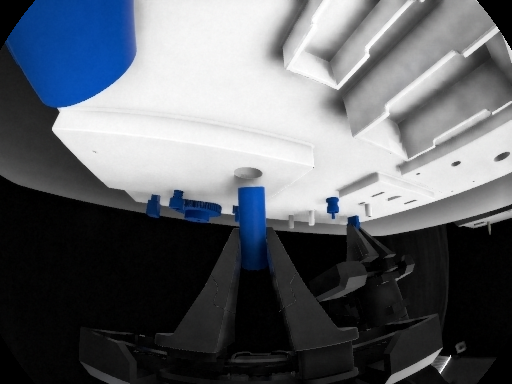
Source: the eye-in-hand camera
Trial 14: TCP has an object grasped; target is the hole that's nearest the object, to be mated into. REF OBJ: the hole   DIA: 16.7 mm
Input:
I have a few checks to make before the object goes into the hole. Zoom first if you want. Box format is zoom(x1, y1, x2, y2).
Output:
zoom(160, 150, 330, 320)
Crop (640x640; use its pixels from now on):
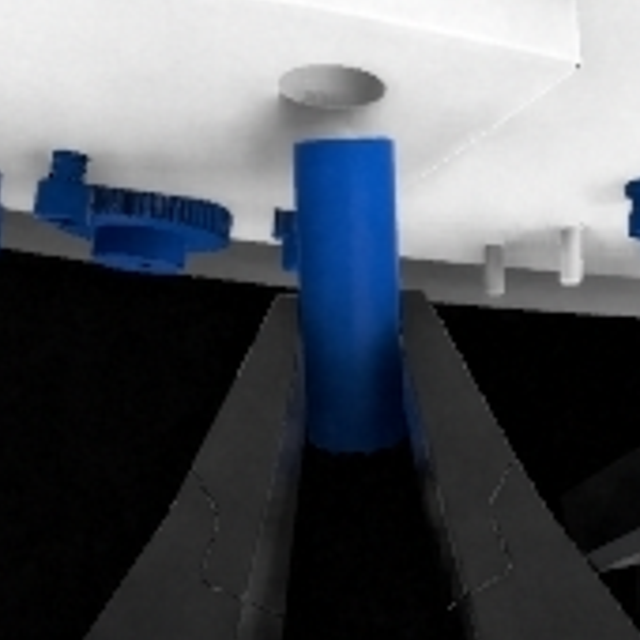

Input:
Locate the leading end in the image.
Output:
(342, 139)

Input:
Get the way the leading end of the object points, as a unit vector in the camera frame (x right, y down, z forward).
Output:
[-0.04, -1.00, 0.00]

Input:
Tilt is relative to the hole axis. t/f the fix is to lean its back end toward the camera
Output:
true

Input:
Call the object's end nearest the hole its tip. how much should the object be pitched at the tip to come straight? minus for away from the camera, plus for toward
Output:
-17.6°

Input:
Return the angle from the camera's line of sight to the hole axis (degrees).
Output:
66.8°

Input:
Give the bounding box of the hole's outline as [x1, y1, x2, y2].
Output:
[277, 65, 385, 108]

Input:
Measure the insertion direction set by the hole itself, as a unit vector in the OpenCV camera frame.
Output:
[0.04, -0.95, 0.31]

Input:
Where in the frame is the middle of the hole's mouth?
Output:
(331, 88)

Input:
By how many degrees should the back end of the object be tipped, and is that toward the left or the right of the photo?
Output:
5.8°, toward the left.

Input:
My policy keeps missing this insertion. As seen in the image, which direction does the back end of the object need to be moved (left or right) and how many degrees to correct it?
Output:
Left, 5.8 degrees

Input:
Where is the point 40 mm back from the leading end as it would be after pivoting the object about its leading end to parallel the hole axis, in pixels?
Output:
(329, 397)

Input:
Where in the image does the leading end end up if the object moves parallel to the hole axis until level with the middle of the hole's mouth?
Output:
(345, 99)

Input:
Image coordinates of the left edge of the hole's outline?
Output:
(277, 85)

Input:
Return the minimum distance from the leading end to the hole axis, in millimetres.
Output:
5 mm
